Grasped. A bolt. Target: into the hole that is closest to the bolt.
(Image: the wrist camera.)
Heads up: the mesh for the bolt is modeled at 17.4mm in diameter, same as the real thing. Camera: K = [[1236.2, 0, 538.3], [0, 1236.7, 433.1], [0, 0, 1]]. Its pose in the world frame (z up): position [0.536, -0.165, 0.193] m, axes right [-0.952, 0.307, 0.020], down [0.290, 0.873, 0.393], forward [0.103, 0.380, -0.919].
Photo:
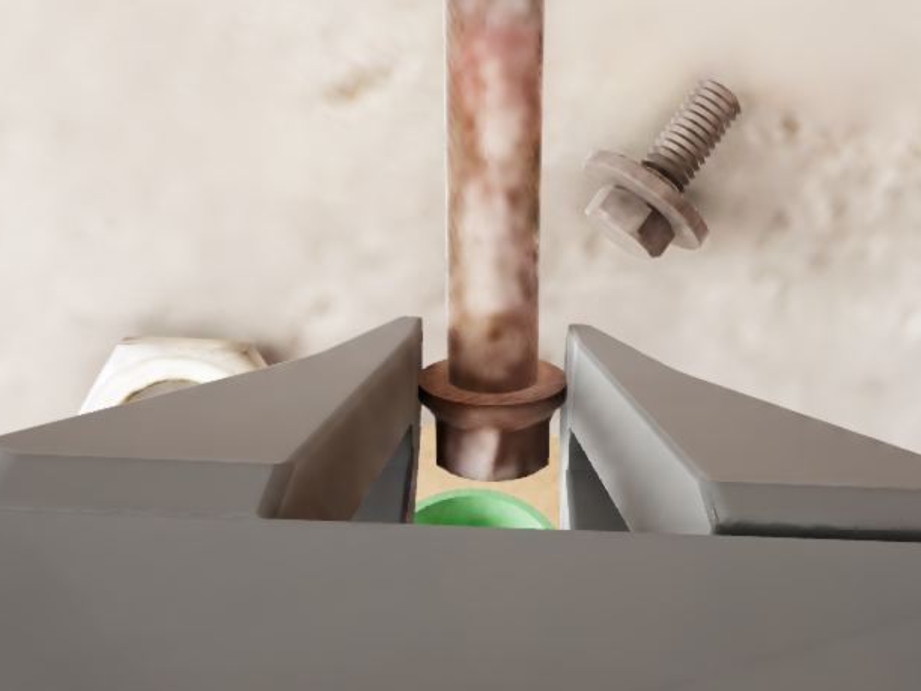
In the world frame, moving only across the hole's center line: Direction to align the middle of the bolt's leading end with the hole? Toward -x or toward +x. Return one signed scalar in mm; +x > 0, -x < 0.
+3.6

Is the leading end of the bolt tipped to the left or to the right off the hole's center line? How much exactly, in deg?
1.3° left

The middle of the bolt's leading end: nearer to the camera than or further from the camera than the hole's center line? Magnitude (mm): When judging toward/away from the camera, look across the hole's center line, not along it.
5.5 mm further

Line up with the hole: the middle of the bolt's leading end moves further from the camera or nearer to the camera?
nearer

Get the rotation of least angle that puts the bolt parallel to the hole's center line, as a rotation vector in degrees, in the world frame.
[-30, 10, 0]

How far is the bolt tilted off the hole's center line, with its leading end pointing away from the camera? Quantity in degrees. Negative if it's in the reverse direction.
-31.2

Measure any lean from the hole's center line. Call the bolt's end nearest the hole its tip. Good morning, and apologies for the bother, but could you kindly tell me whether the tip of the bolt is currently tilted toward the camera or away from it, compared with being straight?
Toward

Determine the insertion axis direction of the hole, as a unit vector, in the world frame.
[0.28, 0.82, -0.51]
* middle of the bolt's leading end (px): (492, 459)
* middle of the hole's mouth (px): (470, 572)
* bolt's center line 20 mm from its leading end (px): (493, 293)
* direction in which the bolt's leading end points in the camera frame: [-0.02, 0.92, 0.38]
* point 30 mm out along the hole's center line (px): (464, 428)
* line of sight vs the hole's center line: 29.9°
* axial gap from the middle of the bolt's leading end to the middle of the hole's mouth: 16.4 mm
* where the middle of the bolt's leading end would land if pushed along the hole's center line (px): (493, 533)
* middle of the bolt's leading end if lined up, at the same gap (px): (467, 499)
